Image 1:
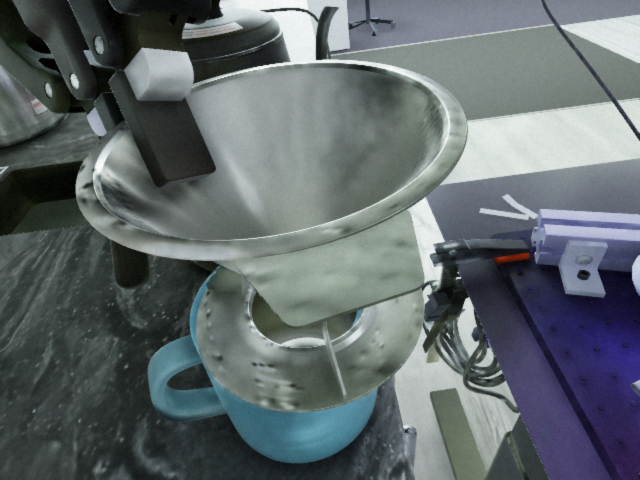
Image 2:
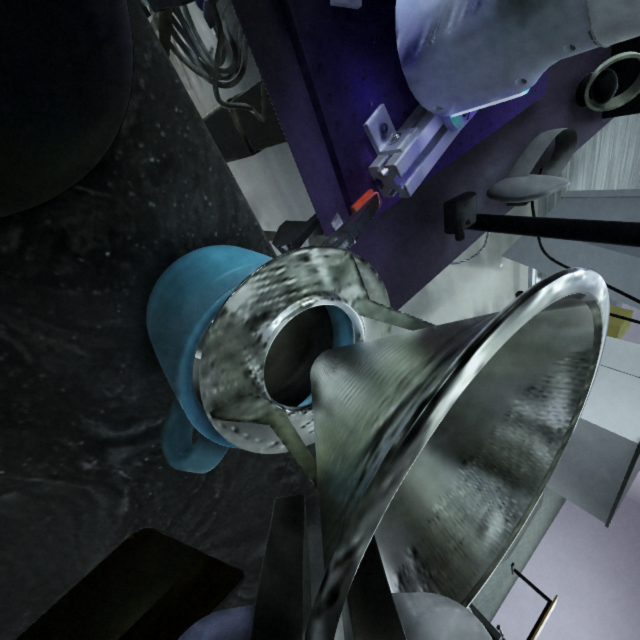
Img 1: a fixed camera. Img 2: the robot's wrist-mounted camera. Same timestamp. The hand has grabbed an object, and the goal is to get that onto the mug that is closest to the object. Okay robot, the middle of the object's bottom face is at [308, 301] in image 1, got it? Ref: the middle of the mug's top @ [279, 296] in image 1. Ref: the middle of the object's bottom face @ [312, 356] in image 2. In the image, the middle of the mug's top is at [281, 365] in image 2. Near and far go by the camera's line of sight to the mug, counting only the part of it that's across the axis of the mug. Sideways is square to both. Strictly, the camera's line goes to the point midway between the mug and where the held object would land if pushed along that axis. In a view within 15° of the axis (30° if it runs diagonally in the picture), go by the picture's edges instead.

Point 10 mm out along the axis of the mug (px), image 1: [275, 281]
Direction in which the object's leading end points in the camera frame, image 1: [0.12, 0.74, 0.67]
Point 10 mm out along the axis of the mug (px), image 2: [293, 375]
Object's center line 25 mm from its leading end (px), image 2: [348, 383]
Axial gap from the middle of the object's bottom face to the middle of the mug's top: 1.9 mm
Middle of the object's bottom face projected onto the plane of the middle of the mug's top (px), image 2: [310, 355]
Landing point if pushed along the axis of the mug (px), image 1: [308, 303]
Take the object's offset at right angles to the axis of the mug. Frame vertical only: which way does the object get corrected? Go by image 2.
Toward the bottom
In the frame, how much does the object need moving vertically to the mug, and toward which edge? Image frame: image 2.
11.2 mm, toward the bottom edge
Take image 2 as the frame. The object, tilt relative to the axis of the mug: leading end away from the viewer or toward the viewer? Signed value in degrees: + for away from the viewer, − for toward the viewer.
-1
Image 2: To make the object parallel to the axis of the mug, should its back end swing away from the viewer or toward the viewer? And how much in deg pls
Toward, 1 degree
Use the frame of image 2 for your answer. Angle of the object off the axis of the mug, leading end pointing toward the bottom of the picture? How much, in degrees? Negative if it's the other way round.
-1
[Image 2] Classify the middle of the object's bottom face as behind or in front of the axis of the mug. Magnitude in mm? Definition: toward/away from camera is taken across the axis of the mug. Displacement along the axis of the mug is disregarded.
Behind, 9.2 mm
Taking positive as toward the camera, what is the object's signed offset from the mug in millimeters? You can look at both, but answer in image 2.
-9.2 mm
